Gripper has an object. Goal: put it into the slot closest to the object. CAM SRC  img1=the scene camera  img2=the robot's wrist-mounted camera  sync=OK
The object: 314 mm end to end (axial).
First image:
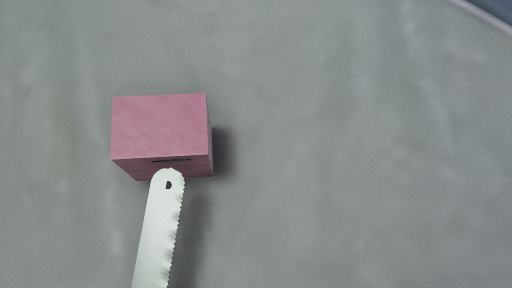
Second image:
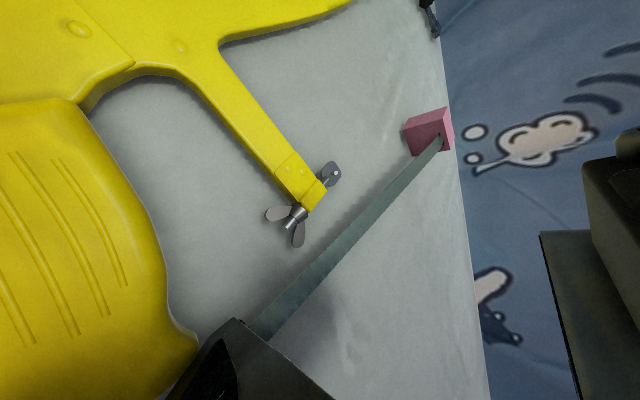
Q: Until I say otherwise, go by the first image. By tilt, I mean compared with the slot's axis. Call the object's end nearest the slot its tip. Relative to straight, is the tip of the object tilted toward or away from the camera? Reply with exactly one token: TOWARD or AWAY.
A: TOWARD
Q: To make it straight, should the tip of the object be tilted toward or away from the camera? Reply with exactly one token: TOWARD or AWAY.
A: AWAY
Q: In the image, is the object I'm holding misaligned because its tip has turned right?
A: Yes
